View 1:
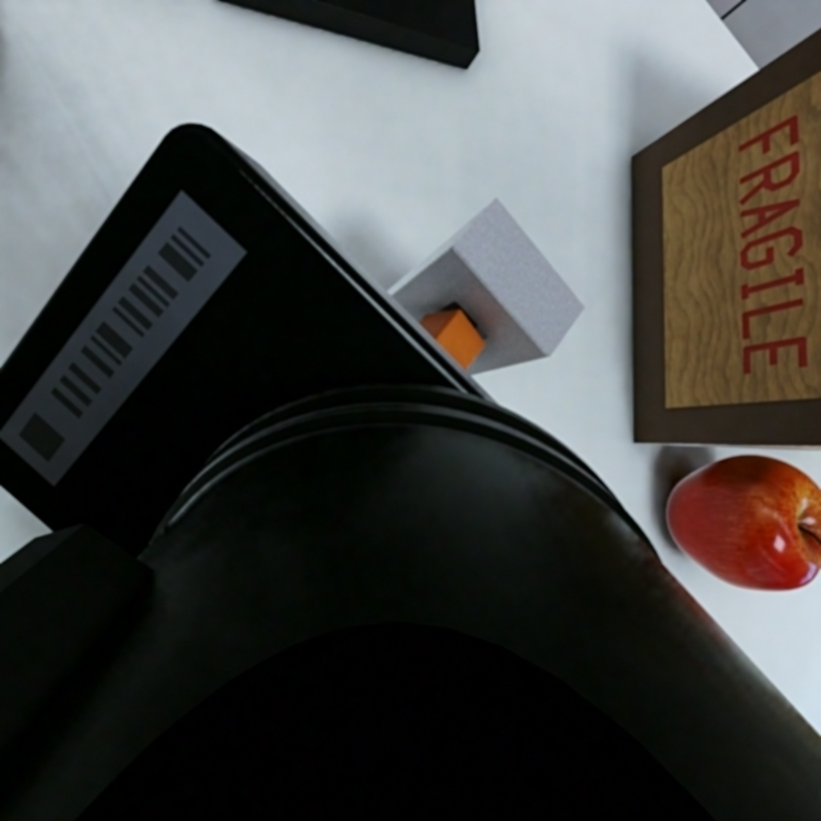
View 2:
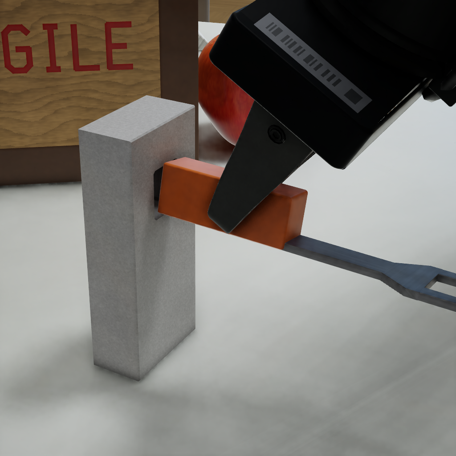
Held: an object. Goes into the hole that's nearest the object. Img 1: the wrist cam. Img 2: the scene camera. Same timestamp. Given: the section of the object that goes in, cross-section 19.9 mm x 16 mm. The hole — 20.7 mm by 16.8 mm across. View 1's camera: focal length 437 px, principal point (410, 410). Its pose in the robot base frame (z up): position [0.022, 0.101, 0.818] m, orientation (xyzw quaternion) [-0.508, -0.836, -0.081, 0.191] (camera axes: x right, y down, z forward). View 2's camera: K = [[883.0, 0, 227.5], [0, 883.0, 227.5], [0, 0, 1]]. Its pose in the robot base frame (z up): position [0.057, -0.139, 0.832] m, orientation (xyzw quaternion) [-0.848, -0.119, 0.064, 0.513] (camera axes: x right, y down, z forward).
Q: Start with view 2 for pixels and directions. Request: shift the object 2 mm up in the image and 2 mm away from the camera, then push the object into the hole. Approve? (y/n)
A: No. That move goes the wrong way. Turn the object 12° counterclockwise, as seen from its rear end. Shift the object 2 mm down in the image and 2 mm away from the camera. Then guide it straight in.
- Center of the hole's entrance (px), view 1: (456, 326)
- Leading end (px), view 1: (456, 328)
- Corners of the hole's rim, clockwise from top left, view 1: (427, 316), (455, 300), (489, 337), (457, 349)
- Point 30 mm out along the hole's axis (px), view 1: (405, 389)
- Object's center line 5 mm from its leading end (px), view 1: (447, 338)
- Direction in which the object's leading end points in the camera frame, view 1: [0.60, -0.75, 0.28]
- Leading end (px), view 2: (170, 184)
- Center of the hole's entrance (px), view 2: (166, 189)
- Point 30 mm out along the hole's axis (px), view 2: (234, 206)
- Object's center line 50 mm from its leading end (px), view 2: (288, 218)
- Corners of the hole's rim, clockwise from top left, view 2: (153, 172), (177, 157), (178, 205), (154, 221)
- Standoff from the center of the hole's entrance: 2 mm
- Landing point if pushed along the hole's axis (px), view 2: (165, 182)
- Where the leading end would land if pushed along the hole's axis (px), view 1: (459, 323)
